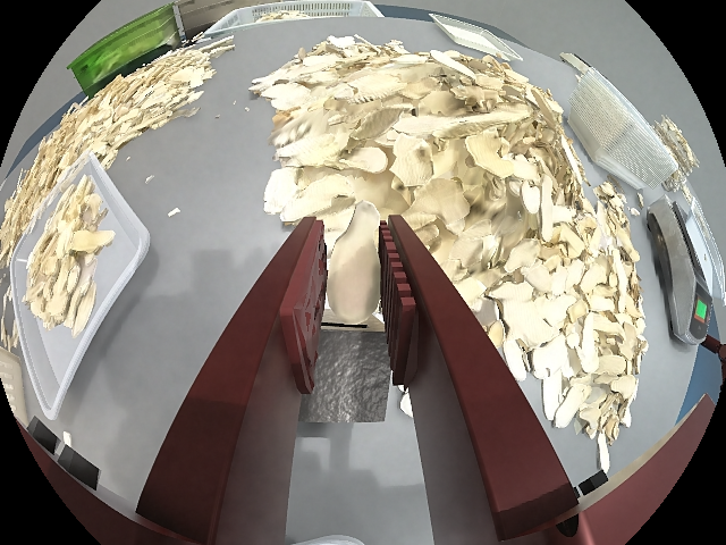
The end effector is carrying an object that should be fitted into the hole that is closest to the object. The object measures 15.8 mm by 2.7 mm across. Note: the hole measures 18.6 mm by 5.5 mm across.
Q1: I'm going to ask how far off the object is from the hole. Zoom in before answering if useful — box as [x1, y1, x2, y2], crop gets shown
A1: [200, 160, 430, 390]
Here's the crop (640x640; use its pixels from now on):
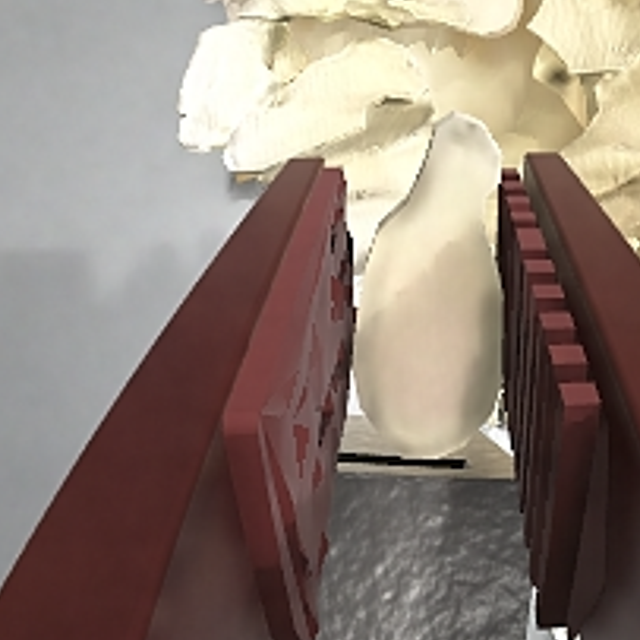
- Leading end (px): (422, 453)
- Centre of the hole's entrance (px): (389, 460)
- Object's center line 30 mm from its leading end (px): (455, 164)
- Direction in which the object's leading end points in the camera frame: [-0.11, 0.96, 0.25]
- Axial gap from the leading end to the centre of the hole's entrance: 2.2 mm
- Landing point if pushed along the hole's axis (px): (421, 474)
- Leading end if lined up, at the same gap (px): (391, 441)
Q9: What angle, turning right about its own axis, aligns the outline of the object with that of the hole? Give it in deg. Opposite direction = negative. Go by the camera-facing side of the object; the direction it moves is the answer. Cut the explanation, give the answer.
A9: -0.1
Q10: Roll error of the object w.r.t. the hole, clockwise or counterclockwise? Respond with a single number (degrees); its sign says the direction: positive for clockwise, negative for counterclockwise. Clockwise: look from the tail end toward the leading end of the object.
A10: -0.1
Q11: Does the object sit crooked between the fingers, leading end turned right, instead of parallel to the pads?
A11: No
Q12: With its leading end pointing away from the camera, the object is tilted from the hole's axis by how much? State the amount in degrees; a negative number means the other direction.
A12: 14.4
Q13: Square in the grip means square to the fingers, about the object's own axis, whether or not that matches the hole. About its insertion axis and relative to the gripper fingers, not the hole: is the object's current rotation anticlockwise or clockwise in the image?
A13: anticlockwise
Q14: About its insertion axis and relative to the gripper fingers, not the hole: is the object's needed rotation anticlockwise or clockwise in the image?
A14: clockwise
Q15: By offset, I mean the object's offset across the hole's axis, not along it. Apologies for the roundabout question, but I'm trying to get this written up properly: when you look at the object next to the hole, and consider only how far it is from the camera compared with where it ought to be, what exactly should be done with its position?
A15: Move it farther from the camera
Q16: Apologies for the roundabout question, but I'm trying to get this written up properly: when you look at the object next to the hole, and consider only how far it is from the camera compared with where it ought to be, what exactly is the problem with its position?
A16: It's too close to the camera
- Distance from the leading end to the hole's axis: 6.8 mm
